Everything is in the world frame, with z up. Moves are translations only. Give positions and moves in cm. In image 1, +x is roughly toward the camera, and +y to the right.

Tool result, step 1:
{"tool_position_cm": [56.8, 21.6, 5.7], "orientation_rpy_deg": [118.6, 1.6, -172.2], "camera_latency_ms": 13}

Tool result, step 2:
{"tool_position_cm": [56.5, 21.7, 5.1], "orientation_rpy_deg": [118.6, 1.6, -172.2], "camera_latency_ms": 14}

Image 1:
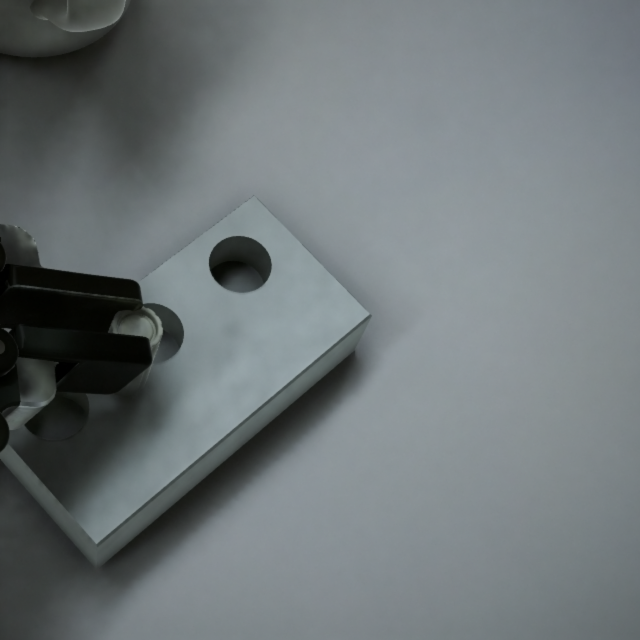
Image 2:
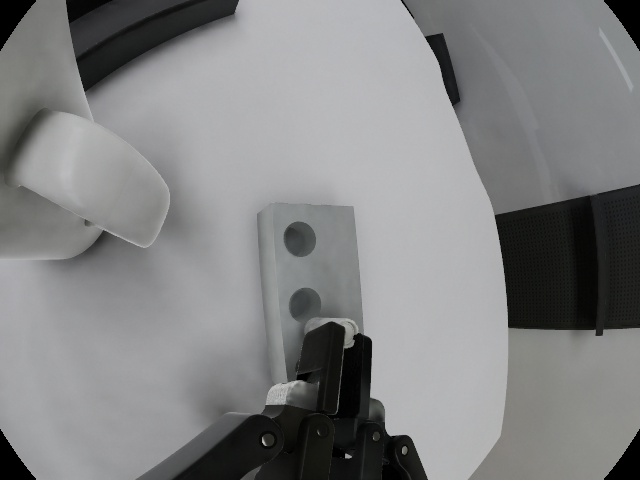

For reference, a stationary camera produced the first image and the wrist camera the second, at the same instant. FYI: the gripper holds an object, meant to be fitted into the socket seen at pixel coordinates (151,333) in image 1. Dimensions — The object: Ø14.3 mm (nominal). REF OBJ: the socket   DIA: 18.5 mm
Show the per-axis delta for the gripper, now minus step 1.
[-0.3, 0.1, -0.6]
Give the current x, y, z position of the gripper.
[56.5, 21.7, 5.1]
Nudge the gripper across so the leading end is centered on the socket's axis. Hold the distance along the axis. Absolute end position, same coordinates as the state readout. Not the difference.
[55.3, 22.5, 5.1]
